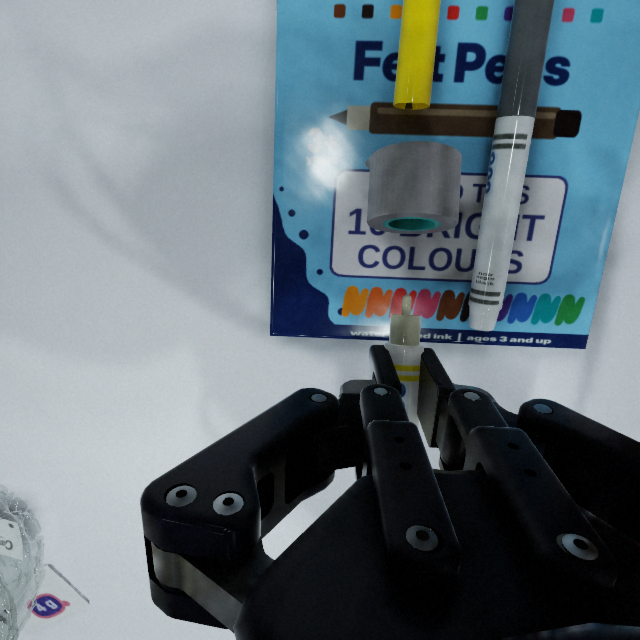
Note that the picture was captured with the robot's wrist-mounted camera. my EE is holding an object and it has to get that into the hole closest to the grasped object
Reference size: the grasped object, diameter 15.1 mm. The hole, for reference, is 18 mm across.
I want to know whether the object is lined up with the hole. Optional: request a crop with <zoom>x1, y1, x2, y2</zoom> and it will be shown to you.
<zoom>230, 150, 510, 430</zoom>
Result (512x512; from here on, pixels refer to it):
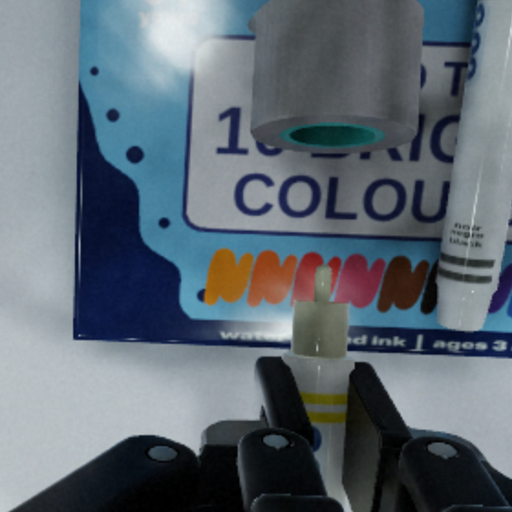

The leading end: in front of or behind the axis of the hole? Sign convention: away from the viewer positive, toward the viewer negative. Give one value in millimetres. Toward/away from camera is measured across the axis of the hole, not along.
-3.3

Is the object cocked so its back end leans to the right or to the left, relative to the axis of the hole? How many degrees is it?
Left, 1°

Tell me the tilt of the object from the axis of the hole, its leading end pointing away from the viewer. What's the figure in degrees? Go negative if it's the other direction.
-4

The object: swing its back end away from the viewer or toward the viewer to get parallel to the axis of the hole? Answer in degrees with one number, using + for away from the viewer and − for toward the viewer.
-4
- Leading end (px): (324, 264)
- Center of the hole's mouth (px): (331, 136)
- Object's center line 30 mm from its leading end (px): (314, 406)
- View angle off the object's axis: 90°
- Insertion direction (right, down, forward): [0.06, -1.00, 0.01]
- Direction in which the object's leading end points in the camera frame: [0.05, -1.00, -0.06]
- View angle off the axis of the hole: 76°
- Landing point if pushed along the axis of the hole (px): (331, 132)
